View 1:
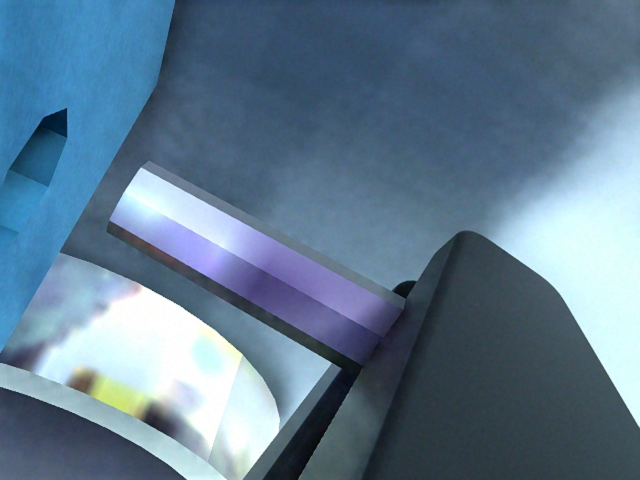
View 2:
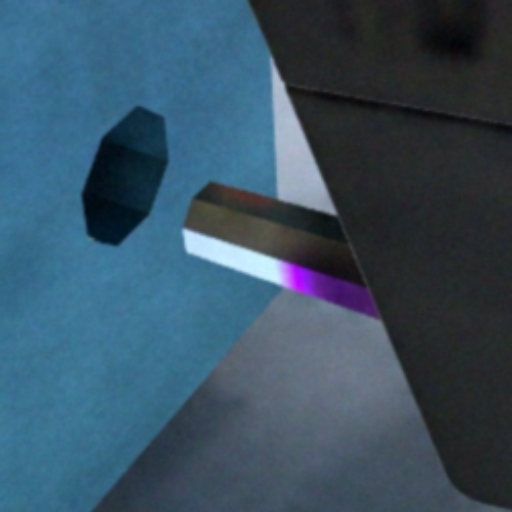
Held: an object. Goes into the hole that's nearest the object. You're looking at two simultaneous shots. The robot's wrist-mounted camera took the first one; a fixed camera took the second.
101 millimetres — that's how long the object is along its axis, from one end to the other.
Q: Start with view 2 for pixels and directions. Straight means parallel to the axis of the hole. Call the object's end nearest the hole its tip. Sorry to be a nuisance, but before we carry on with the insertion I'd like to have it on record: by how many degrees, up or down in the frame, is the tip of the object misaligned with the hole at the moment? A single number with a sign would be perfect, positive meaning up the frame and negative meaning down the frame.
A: -2°
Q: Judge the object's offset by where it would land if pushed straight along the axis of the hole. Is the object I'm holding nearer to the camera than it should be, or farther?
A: It's farther than it should be.
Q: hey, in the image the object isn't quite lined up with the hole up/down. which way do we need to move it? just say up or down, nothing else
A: up
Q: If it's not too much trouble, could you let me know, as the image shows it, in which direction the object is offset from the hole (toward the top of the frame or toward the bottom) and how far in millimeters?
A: Toward the bottom of the frame, 1 mm
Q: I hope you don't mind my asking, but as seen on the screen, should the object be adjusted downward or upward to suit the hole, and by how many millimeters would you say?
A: Upward, 1 mm
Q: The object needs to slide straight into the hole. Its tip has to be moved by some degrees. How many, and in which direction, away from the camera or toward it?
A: 5 degrees, toward the camera.
